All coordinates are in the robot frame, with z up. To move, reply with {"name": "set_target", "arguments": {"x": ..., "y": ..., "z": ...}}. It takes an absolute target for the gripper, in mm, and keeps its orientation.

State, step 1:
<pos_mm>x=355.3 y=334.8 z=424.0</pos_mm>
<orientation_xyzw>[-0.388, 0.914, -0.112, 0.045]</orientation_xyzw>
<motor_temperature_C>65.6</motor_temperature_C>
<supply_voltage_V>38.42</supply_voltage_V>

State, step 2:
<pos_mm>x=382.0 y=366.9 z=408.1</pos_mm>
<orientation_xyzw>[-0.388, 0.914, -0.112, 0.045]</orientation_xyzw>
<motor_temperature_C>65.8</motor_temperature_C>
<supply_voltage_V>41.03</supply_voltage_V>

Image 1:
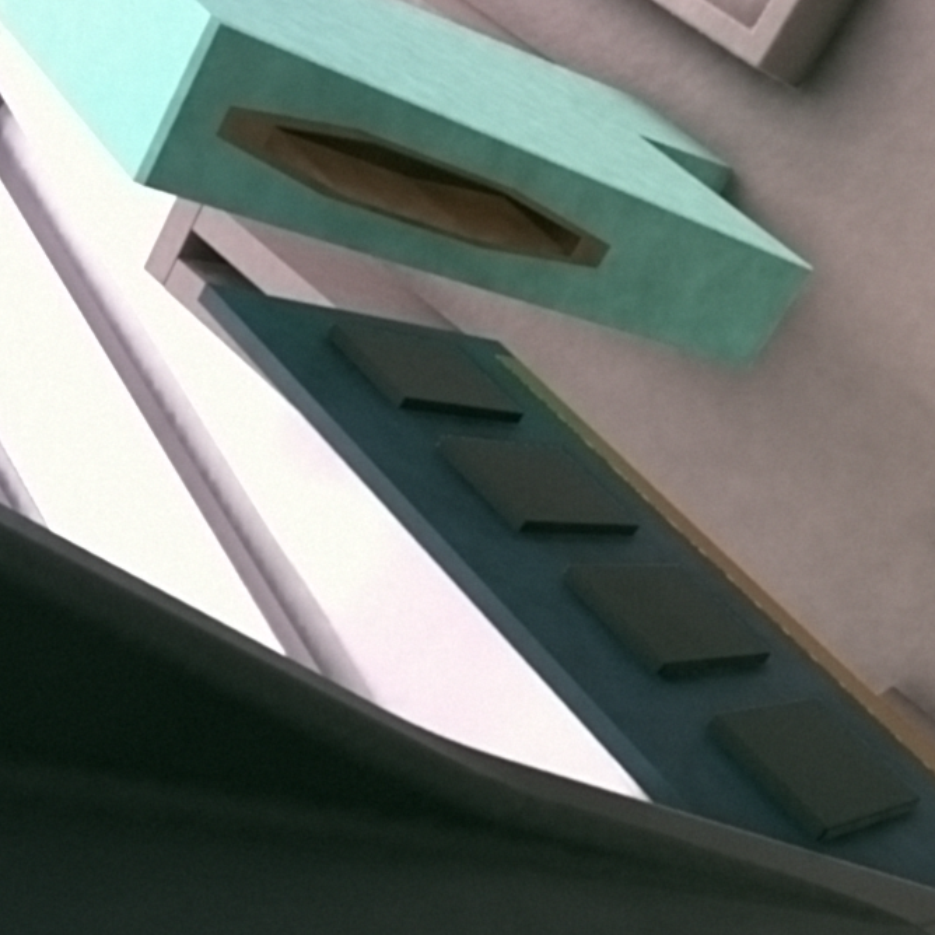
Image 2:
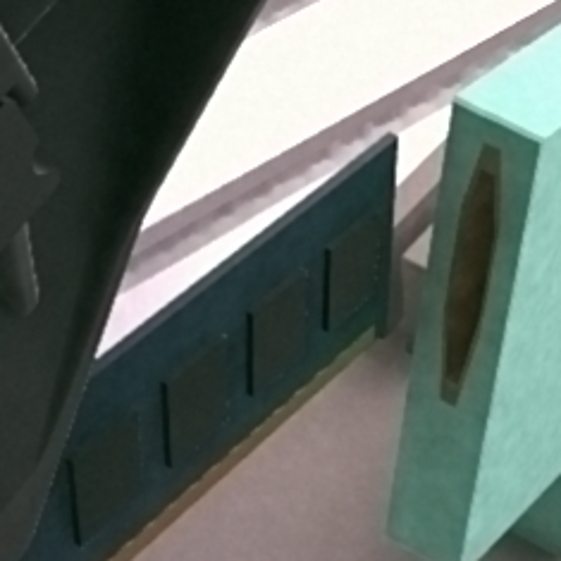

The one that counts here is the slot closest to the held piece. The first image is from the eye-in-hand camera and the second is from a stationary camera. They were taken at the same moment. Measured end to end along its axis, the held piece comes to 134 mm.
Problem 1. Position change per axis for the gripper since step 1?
x=26.7 y=32.1 z=-15.9
